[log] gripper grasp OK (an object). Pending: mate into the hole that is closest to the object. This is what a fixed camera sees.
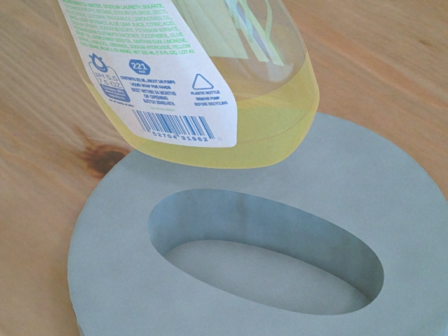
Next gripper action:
Tilt the object's top 15 deg right and 5 deg toward the camera, pivoting on its leading end. Shift the object 10.5 mm right and 28.3 mm toward the camera. Then push it straight in.
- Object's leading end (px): (219, 124)
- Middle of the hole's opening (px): (262, 249)
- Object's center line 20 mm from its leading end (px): (197, 78)
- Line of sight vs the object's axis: 50 deg
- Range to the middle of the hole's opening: 37.8 cm
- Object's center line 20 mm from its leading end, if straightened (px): (215, 78)
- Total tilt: 16 deg
